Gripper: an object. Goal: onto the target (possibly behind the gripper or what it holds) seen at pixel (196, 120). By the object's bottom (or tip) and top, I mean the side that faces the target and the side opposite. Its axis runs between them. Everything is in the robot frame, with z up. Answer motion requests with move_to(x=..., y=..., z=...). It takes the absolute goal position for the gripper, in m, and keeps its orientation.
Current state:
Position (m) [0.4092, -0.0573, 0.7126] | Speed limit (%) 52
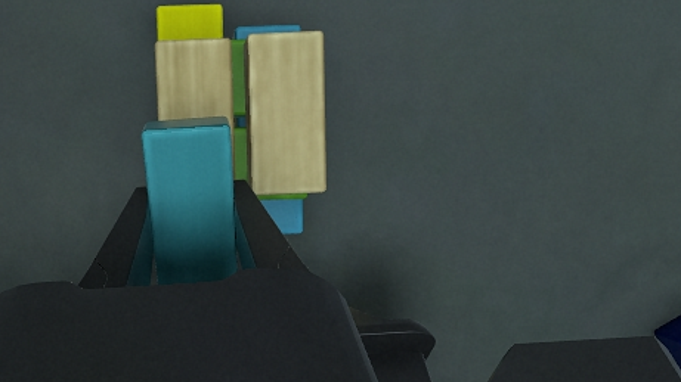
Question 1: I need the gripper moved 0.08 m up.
move_to(x=0.4092, y=-0.0573, z=0.7926)
